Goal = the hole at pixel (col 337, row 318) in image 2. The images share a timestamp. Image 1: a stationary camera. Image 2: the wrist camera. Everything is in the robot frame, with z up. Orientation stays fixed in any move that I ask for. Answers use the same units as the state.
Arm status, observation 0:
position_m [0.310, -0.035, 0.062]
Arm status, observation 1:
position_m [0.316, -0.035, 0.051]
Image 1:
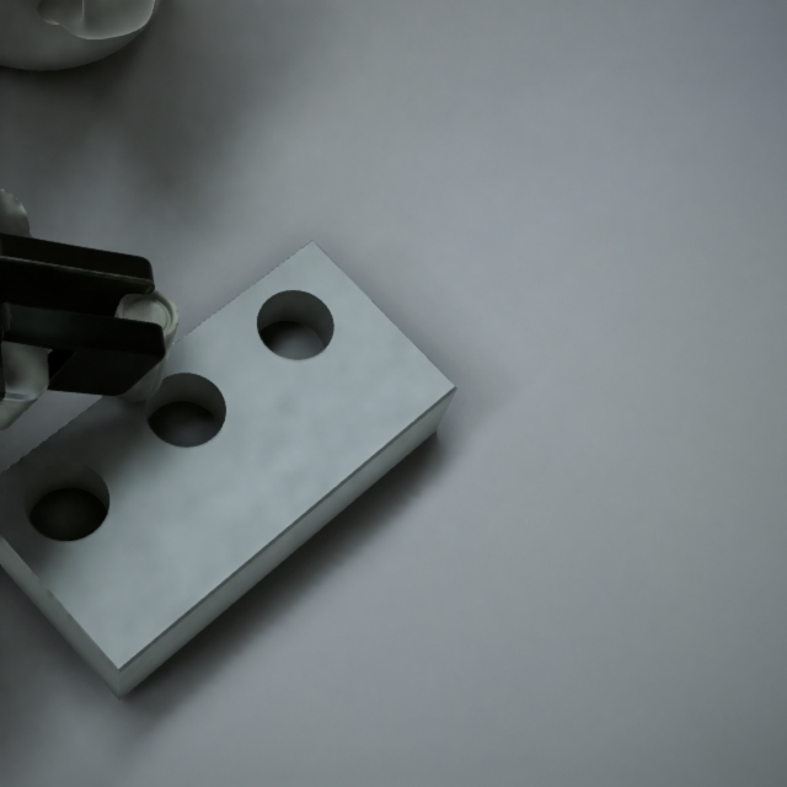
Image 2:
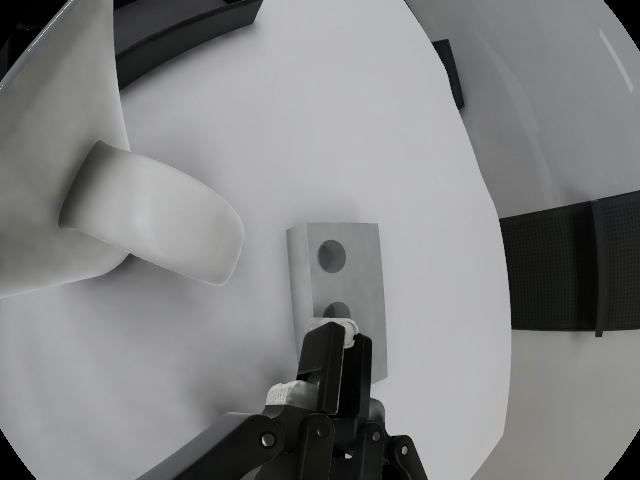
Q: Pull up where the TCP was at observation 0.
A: [0.310, -0.035, 0.062]

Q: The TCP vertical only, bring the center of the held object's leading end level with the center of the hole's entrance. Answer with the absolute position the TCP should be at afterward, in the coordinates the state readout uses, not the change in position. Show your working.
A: Now at [0.316, -0.035, 0.051]
Move by [0.000, 0.000, -0.001]
x: 0.316 + 0.000 = 0.316
y: -0.035 + 0.000 = -0.035
z: 0.051 - 0.001 = 0.050
=> [0.316, -0.035, 0.050]

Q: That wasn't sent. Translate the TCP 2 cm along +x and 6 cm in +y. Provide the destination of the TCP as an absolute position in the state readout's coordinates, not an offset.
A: [0.336, 0.025, 0.051]
